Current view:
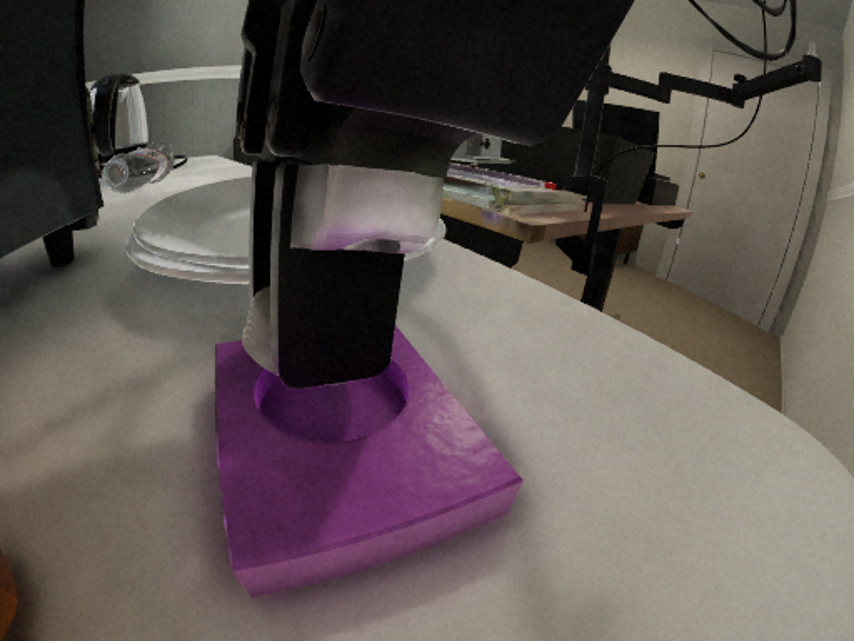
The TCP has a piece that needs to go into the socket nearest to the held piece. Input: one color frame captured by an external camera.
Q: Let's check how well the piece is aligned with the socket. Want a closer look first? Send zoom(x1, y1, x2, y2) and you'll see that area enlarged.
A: zoom(180, 240, 520, 580)
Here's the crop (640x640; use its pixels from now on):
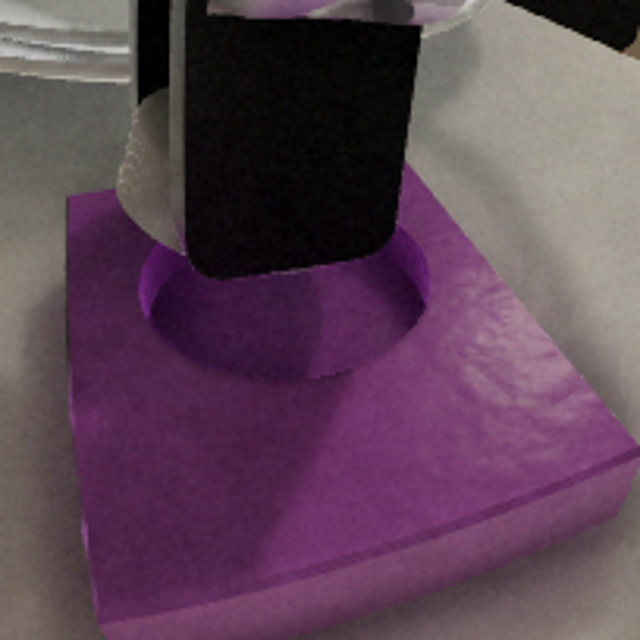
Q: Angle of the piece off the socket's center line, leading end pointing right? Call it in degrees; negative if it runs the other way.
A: -17
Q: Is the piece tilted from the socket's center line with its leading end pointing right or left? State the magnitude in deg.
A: Left, 17°
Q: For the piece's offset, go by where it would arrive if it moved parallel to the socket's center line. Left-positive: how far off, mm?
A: 5.4 mm
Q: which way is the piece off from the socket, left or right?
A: left
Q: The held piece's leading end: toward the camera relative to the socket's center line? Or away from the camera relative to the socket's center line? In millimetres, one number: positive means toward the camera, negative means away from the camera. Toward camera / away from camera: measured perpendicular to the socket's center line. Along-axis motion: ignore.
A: -7.4
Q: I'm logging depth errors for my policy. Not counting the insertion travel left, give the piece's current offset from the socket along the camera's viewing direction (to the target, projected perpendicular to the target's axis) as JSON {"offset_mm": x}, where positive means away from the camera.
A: {"offset_mm": 7.4}
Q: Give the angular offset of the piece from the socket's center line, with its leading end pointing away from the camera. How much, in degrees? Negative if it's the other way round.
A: -5
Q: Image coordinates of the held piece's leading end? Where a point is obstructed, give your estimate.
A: (234, 205)
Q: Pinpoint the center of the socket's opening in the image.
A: (284, 271)
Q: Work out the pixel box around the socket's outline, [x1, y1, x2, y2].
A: [140, 193, 430, 380]
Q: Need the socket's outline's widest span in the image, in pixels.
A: 290 px
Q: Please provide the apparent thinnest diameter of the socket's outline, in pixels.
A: 187 px
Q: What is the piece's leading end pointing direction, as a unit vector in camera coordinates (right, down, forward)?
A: [-0.34, 0.89, 0.30]
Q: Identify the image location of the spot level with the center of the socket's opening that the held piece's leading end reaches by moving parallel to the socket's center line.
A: (236, 237)
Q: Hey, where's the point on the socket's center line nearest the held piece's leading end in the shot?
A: (282, 239)
